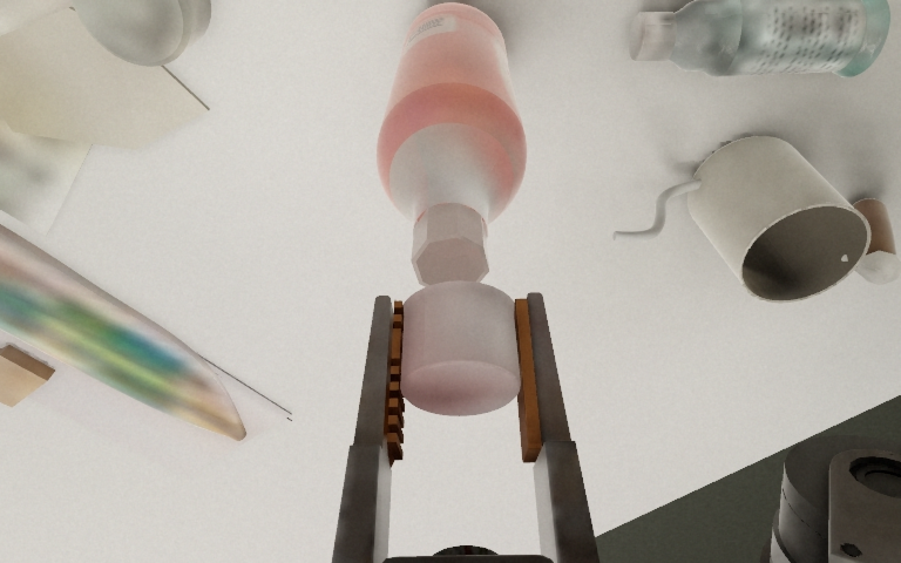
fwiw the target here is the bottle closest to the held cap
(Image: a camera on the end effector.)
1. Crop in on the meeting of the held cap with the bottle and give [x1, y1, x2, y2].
[320, 180, 560, 420]
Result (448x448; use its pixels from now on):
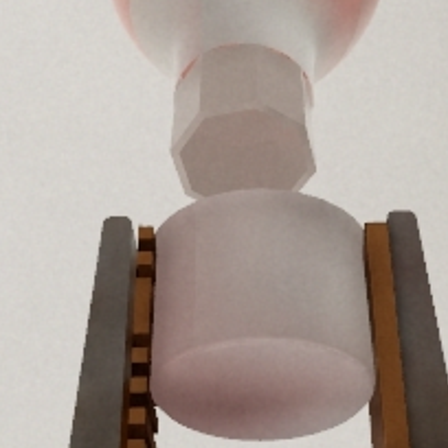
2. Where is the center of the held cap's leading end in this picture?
(259, 255)
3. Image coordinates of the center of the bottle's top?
(243, 161)
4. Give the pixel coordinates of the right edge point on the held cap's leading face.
(368, 254)
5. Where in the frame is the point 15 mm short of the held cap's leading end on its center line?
(261, 347)
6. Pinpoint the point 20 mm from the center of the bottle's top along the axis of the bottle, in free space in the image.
(243, 240)
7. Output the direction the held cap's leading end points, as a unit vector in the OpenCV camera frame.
[-0.01, -0.79, 0.61]
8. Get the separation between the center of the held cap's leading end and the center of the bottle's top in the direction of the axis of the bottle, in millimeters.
25.8 mm
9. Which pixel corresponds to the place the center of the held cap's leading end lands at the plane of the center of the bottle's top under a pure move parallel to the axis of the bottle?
(257, 150)
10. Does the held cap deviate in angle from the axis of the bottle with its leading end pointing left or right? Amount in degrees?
0°
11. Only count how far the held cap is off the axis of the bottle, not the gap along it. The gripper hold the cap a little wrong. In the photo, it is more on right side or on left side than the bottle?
Right side
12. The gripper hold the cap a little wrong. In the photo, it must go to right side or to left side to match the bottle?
Left side
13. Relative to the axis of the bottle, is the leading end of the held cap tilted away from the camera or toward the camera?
toward
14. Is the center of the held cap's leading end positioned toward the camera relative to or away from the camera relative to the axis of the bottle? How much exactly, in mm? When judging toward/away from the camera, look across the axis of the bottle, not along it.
toward, 2.1 mm
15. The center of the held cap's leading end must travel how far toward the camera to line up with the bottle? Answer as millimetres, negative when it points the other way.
-2.1
